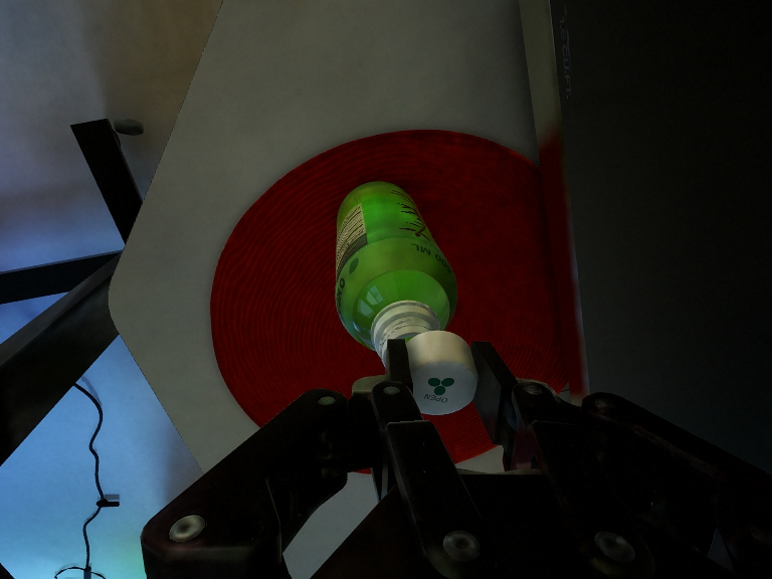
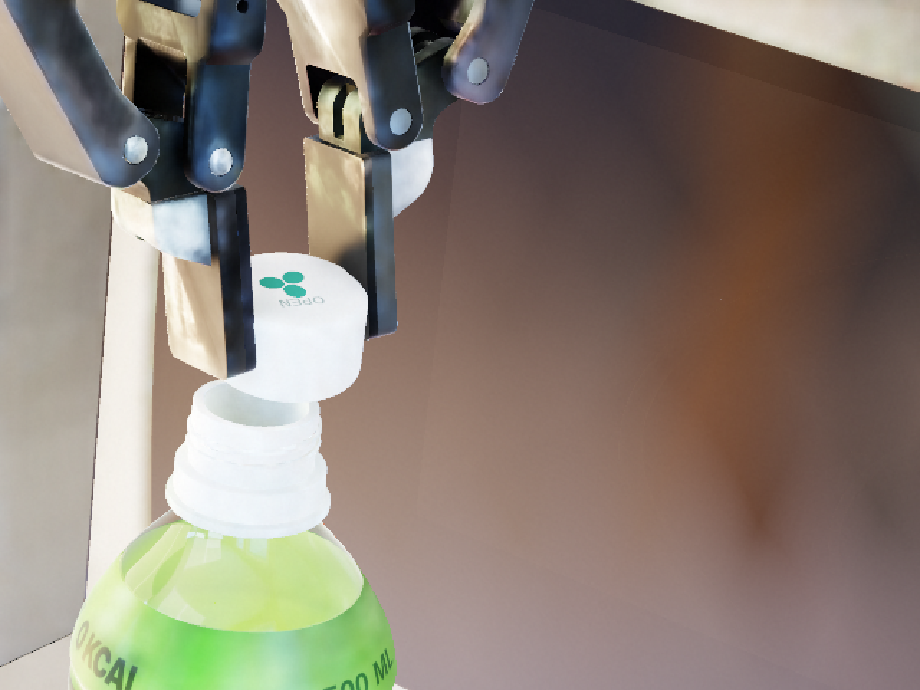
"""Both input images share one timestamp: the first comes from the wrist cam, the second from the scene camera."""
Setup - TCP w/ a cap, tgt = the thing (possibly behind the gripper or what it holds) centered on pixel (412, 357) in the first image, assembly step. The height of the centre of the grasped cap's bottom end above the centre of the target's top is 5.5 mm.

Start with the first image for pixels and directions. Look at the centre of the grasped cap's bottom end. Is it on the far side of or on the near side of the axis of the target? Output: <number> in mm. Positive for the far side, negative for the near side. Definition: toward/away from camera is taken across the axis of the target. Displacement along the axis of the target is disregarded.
-1
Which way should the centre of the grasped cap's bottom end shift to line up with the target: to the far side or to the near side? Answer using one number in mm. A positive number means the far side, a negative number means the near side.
1
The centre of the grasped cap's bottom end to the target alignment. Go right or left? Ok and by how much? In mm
9 mm left
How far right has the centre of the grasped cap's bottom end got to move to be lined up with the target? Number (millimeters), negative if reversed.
-9
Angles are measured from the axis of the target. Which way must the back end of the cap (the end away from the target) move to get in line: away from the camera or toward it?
Toward it
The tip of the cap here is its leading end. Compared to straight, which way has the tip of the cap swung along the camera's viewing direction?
Toward the camera
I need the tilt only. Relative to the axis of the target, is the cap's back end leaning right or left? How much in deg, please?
5° left
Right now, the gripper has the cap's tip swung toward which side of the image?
Right
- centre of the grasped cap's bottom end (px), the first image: (434, 358)
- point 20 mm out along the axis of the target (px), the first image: (420, 387)
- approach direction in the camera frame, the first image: [-0.09, -0.43, 0.90]
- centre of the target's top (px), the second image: (256, 402)
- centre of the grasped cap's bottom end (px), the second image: (284, 363)
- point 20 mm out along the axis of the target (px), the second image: (264, 309)
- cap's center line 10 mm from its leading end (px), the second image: (289, 320)
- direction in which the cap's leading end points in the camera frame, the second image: [-0.12, 0.84, 0.52]
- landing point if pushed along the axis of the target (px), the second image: (281, 388)
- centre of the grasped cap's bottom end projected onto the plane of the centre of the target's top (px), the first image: (431, 350)
